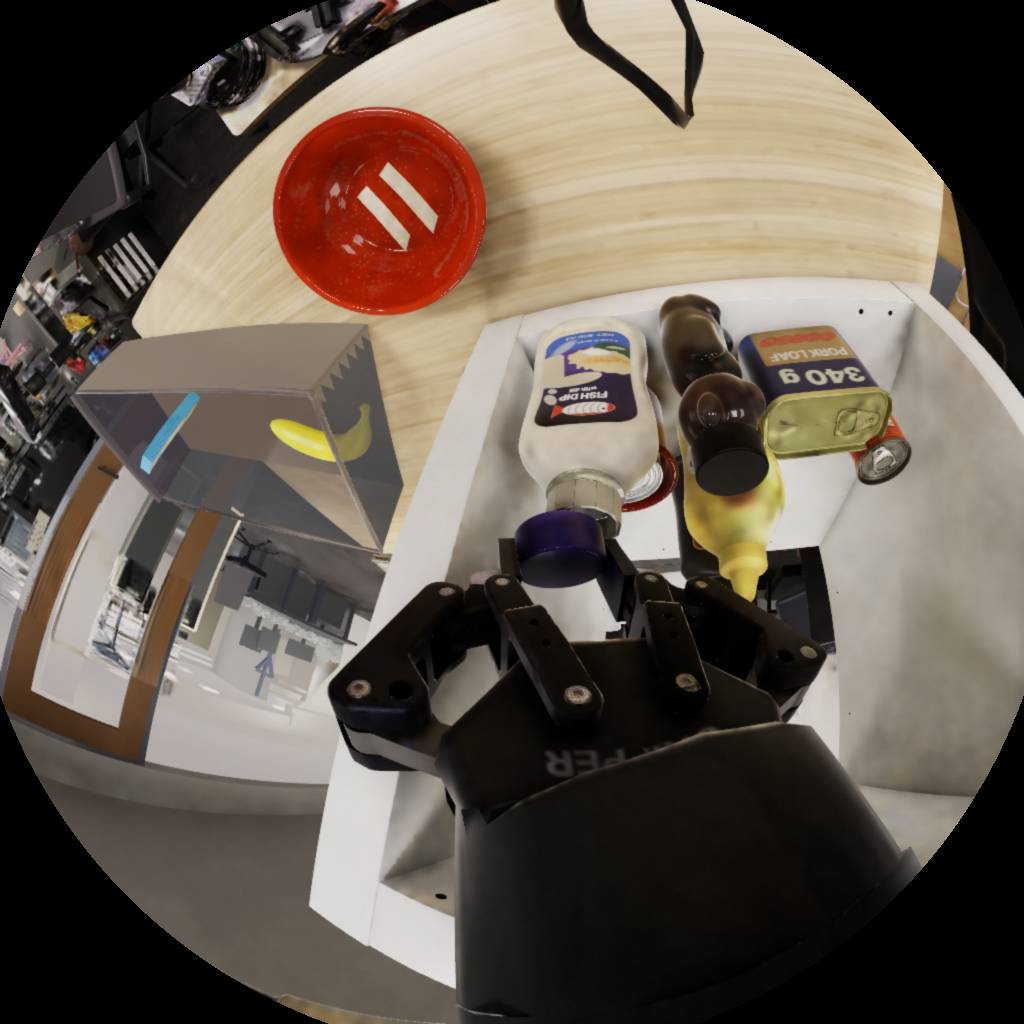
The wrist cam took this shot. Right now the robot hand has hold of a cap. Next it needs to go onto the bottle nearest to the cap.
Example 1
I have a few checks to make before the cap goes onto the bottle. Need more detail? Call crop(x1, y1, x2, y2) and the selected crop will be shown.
crop(470, 450, 660, 640)
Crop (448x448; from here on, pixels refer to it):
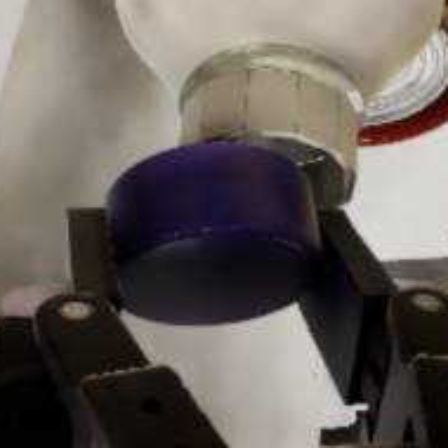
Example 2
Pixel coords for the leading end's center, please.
(206, 201)
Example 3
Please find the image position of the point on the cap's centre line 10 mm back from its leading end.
(211, 248)
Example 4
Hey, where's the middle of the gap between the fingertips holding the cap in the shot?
(202, 251)
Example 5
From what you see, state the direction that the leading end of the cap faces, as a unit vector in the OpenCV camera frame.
[-0.03, -0.83, 0.56]
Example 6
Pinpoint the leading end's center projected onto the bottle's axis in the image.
(263, 214)
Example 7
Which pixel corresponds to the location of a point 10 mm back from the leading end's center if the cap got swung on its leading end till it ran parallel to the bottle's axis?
(200, 248)
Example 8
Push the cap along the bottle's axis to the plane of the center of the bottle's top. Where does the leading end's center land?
(209, 169)
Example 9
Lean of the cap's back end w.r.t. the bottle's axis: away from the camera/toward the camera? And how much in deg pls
1° toward
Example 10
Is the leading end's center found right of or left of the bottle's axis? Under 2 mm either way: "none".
Left
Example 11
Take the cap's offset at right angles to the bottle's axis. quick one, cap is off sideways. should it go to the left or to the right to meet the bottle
to the right
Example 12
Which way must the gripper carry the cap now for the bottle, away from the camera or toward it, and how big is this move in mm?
Away from the camera, 2.8 mm.
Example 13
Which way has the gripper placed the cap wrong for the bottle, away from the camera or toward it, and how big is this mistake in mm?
Toward the camera, 2.8 mm.
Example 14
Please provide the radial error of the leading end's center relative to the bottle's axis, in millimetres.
11.5
